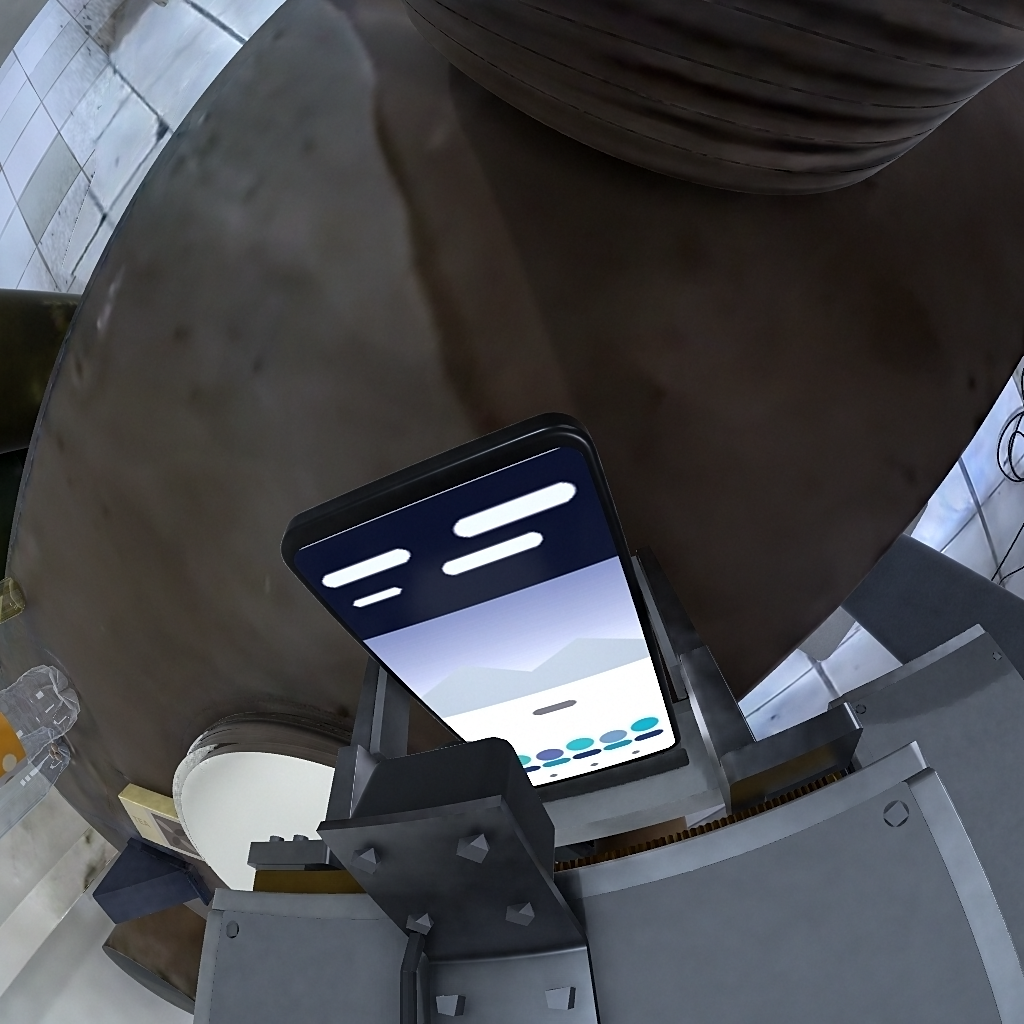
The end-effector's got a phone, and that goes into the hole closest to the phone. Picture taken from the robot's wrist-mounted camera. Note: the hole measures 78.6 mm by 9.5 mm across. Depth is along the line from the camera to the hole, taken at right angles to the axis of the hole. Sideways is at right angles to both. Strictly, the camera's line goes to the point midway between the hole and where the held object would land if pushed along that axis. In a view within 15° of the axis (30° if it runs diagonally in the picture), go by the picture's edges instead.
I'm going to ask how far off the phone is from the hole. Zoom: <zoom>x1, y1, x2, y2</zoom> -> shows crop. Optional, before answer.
<zoom>220, 280, 770, 830</zoom>
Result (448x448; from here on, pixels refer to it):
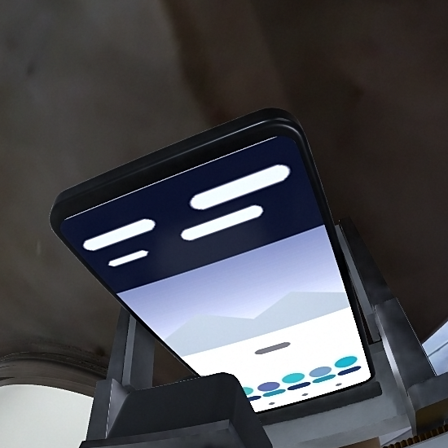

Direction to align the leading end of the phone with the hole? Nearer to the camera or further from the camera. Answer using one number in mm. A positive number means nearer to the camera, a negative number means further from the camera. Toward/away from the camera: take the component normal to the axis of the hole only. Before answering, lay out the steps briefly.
Leading end at [308, 395], hole at [311, 407]
Gap along the axis ≈ 2.6 mm
Pushed straight in, it lands at [309, 397]
Its miss has a component of 10.3 px further from the camera
Scale that way ≈ 1.55 px/mm
Offset = 10.3 / 1.55 = 6.6 mm
So: 6.6

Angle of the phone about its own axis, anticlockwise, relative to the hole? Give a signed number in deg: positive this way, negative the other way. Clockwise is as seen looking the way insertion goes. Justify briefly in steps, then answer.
Across its leading end, its midline runs from [249, 410] to [368, 376]
Matched to the hole, that would run from [249, 409] to [368, 377]
So it's rolled about 2° anticlockwise
So: 2

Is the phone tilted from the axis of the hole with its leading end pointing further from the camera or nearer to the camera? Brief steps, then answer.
If it were straight, the phone would be seen about 27° from end-on
It's seen about 24° from end-on
Its back end leans 27 - 24 = 3° nearer to the camera, so its leading end points further from the camera
So: further

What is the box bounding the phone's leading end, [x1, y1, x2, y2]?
[249, 370, 370, 416]

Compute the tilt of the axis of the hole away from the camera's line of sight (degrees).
26 degrees

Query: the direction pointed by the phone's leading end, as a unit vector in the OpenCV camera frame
[0.36, 0.72, 0.60]

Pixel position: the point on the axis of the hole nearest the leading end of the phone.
[310, 406]
